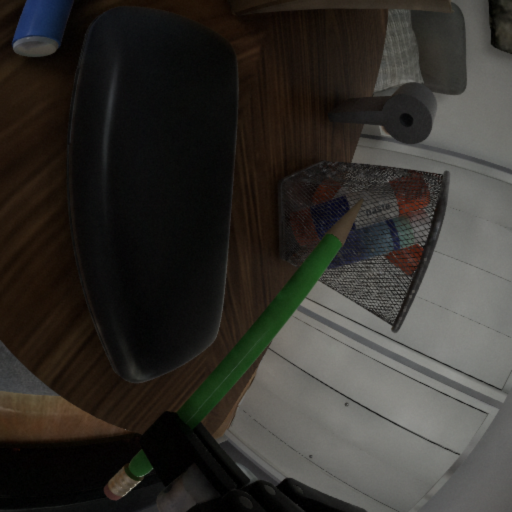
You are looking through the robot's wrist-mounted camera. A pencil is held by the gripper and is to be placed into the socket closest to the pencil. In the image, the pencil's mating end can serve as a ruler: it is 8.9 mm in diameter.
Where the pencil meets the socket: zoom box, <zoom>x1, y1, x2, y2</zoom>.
<zoom>250, 80, 470, 300</zoom>
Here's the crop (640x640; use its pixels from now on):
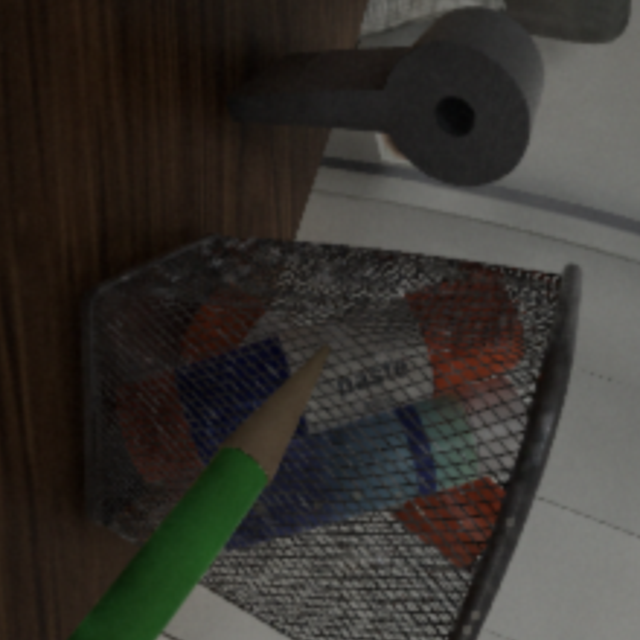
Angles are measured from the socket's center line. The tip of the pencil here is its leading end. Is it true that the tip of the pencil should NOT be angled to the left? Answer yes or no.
no
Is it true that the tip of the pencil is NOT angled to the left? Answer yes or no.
yes
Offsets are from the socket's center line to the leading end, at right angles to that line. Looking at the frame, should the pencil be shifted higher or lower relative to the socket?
Lower
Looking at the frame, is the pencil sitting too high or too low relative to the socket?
Too high
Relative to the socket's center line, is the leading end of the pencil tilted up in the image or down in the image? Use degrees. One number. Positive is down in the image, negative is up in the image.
-12
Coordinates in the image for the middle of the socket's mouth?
(454, 116)
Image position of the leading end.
(327, 347)
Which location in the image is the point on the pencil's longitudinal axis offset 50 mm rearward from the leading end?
(137, 607)
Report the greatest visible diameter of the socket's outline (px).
44 px
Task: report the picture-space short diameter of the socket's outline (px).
36 px
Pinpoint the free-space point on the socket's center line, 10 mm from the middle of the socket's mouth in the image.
(448, 128)
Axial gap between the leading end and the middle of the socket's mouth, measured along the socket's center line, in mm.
114.4 mm
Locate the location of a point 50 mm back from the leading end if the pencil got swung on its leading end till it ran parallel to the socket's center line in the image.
(164, 591)
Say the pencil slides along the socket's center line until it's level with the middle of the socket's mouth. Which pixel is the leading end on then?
(464, 113)
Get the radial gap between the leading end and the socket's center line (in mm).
2.9 mm
